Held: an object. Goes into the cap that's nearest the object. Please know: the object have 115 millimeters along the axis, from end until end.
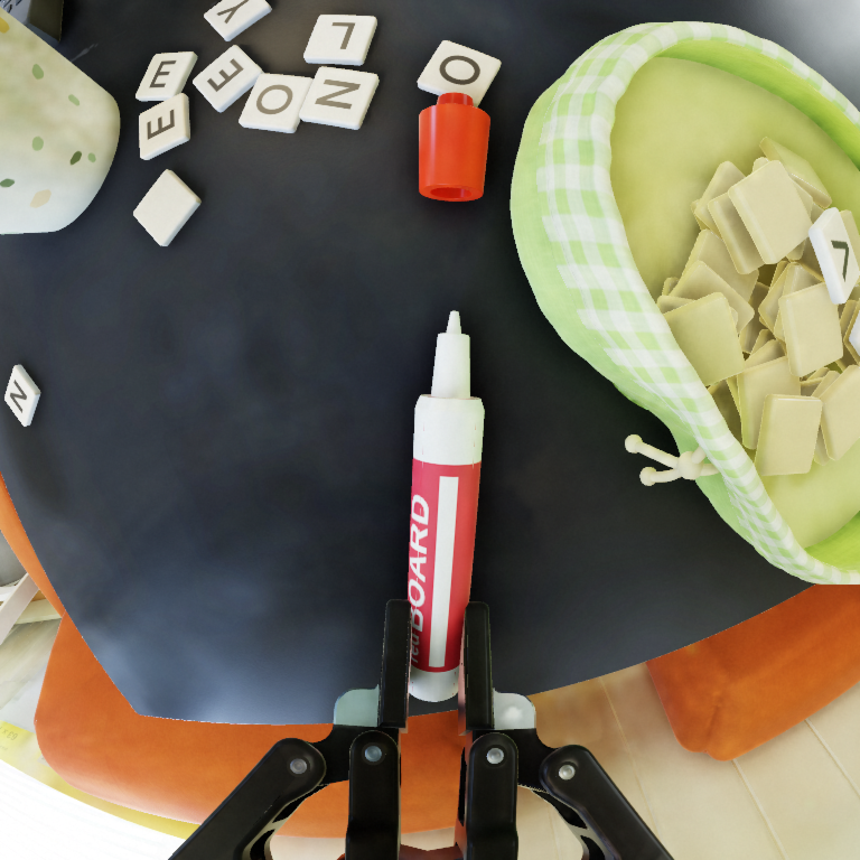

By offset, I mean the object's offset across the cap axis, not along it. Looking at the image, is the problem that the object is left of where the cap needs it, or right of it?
It's right of it.
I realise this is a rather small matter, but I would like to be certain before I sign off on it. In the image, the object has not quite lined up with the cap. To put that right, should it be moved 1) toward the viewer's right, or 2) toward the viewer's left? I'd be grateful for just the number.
2
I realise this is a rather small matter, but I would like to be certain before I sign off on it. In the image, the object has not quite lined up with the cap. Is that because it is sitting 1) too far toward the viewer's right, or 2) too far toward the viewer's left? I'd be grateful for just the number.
1
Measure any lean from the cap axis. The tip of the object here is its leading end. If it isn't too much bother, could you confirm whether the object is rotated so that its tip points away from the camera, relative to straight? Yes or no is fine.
Yes
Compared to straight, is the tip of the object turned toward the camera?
No
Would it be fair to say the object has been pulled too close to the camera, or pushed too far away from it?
pushed
